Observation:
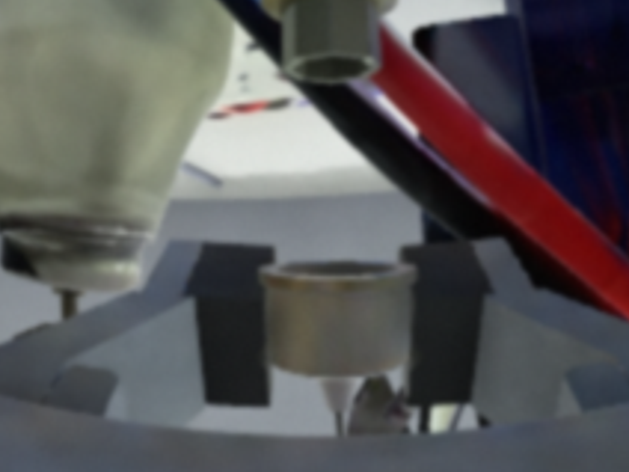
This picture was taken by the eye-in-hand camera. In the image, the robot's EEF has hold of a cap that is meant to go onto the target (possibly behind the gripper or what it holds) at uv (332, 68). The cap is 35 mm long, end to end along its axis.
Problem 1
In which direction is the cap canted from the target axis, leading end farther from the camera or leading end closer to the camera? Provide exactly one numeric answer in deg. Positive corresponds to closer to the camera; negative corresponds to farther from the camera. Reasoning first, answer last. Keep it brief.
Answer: Leading end at [337, 268]
20 mm back along its center line: [338, 415]
If it were straight, that would be at [342, 420]
The difference has a component of 4.2 px farther from the camera
At about 1.64 px/mm, that's 4.2 / 1.64 = 2.6 mm
Its back end leans asin(2.6 / 20) = 7° that way, so its leading end points closer to the camera
So: 7
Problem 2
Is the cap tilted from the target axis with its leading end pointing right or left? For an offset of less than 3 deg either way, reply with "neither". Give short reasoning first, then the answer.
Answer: Leading end at [337, 268]
20 mm back along its center line: [338, 415]
If it were straight, that would be at [342, 420]
The difference has a component of 4.2 px left
At about 8.16 px/mm, that's 4.2 / 8.16 = 0.5 mm
Its back end leans asin(0.5 / 20) = 1° that way, so its leading end points right
So: neither
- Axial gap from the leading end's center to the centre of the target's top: 27.5 mm
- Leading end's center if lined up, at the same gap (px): [339, 268]
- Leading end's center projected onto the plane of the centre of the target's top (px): [330, 64]
